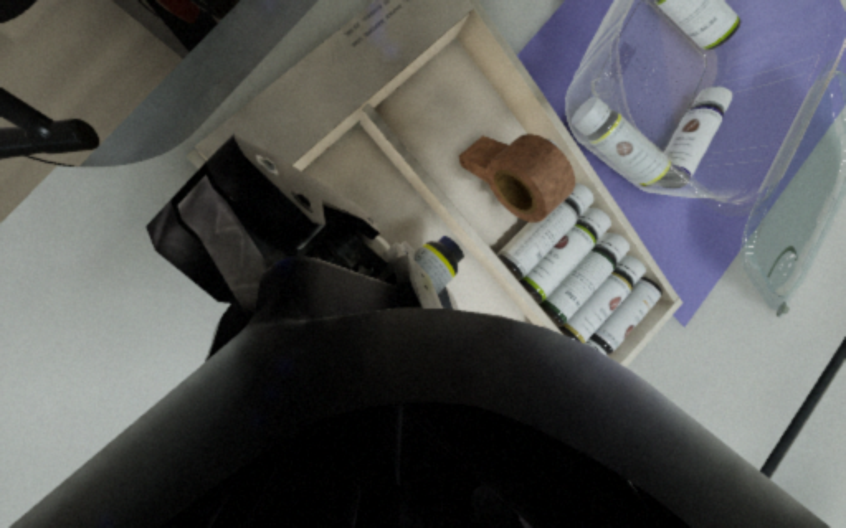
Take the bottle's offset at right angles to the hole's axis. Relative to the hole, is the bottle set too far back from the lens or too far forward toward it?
Too far forward toward the lens, 9.3 mm.

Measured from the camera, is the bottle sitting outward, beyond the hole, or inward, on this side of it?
Inward

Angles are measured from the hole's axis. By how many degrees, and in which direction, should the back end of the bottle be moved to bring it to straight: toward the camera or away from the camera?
5.8°, away from the camera

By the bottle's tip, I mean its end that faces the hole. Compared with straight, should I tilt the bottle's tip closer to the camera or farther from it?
Closer to the camera.
